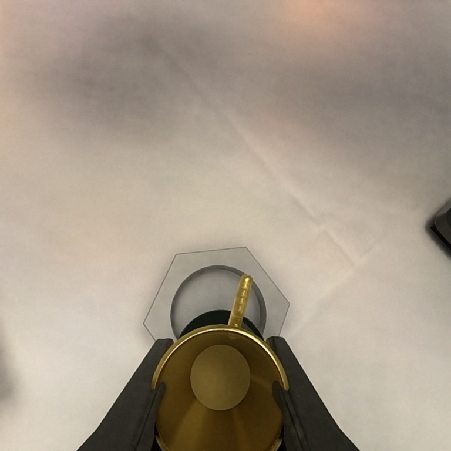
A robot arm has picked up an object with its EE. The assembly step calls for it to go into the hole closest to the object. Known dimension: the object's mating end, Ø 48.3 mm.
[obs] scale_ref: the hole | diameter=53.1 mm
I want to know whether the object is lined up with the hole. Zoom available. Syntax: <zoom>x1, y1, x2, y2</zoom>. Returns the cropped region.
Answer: <zoom>130, 181, 400, 451</zoom>
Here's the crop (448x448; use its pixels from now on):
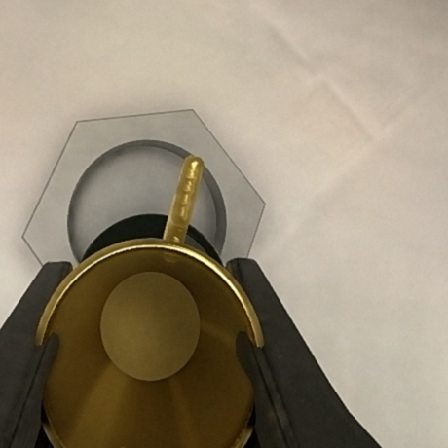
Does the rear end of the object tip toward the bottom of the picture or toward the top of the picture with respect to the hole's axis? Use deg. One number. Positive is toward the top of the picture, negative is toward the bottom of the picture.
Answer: 1.5
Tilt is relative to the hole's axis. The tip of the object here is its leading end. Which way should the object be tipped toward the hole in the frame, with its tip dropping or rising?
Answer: rising
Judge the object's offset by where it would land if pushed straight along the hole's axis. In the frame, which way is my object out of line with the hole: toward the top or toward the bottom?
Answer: bottom
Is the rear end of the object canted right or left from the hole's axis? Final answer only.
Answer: Left
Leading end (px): [151, 295]
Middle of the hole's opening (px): [148, 219]
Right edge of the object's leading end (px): [230, 295]
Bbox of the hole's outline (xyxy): [67, 140, 226, 306]
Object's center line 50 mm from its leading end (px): [150, 317]
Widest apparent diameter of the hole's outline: 166 px
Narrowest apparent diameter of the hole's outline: 159 px
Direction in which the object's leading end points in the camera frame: [-0.01, 0.30, 0.95]
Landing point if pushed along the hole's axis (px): [148, 292]
